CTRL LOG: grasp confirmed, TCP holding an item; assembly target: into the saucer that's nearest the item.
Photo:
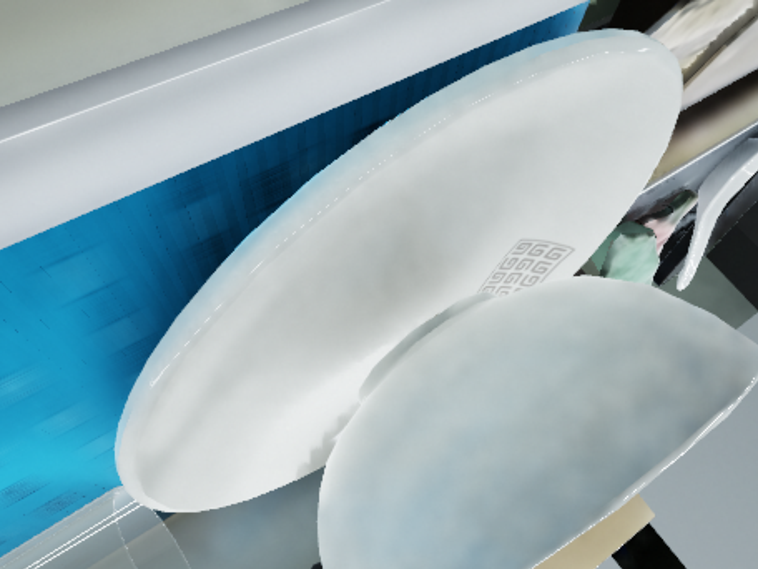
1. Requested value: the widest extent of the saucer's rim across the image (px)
647 px

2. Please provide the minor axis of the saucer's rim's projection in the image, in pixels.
205 px

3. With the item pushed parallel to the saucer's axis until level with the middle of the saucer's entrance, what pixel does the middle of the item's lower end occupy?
[419, 340]

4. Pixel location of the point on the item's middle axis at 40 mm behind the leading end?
[521, 471]

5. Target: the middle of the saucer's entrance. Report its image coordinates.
[423, 339]

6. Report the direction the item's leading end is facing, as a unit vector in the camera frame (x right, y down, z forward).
[-0.59, -0.79, 0.19]

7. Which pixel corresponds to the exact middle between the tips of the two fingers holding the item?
[337, 561]

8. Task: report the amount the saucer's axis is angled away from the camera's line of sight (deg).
74°

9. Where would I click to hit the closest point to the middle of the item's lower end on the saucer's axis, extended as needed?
[429, 348]

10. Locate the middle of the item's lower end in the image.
[426, 349]

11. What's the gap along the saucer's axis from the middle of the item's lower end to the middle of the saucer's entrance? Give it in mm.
3 mm

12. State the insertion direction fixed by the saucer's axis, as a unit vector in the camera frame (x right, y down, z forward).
[-0.59, -0.78, 0.20]
